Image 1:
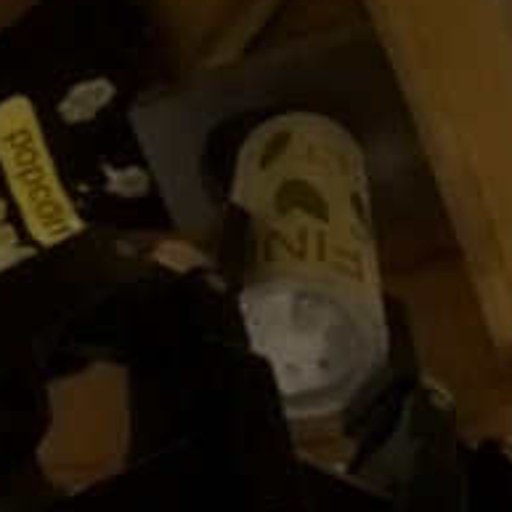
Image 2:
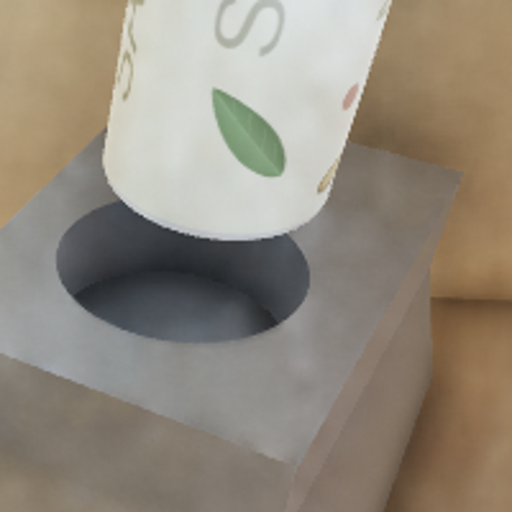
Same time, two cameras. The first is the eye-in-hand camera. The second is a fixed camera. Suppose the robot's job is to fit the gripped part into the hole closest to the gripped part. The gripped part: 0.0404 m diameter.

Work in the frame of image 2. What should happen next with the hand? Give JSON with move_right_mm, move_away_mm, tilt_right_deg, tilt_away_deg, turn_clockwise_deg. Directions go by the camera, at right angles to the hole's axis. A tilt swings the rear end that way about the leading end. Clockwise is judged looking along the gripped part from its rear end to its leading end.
{"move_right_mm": -3.0, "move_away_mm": -13.1, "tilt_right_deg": -3, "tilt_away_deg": 0, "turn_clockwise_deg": 0}
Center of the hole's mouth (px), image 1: (264, 170)
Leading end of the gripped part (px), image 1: (300, 168)
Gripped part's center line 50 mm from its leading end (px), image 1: (298, 252)
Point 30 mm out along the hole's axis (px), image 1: (257, 210)
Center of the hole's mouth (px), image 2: (181, 263)
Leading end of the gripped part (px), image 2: (212, 180)
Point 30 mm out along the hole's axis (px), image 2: (206, 109)
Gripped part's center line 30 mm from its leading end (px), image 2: (251, 19)
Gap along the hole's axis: 9.6 mm
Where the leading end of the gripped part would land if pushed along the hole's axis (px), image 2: (204, 225)
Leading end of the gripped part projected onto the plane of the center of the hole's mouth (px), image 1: (301, 156)

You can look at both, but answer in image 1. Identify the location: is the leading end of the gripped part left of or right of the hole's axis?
Right

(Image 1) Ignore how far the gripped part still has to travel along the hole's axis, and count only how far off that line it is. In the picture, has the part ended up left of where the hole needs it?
No
